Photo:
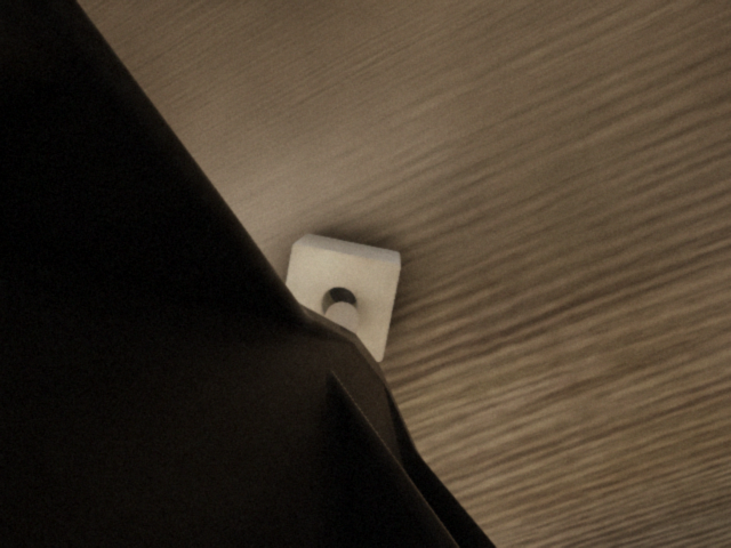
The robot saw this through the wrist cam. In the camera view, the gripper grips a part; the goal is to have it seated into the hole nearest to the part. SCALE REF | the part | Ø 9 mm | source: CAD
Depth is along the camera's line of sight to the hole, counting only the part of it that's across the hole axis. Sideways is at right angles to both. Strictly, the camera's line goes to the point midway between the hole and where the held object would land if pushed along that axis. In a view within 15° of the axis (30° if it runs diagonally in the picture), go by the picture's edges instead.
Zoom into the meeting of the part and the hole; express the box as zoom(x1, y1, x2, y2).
zoom(290, 250, 410, 370)
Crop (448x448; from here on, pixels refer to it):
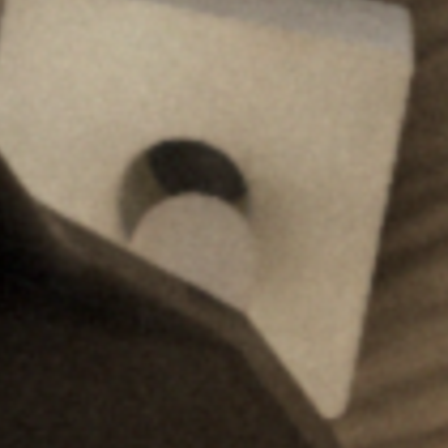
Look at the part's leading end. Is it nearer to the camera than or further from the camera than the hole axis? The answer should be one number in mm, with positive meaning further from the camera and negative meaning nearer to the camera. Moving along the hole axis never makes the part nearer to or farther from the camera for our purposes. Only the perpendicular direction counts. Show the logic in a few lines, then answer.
Leading end at (195, 251), hole at (182, 204)
Gap along the axis ≈ 2.2 mm
Pushed straight in, it lands at (199, 241)
Its miss has a component of 28.1 px further from the camera
Scale that way ≈ 13.03 px/mm
Offset = 28.1 / 13.03 = 2.2 mm
So: +2.2
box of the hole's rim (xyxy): [117, 141, 248, 267]
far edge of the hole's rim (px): (160, 262)
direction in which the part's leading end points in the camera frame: [0.05, -0.26, 0.97]
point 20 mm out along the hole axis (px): (137, 311)
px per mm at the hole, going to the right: 13.9
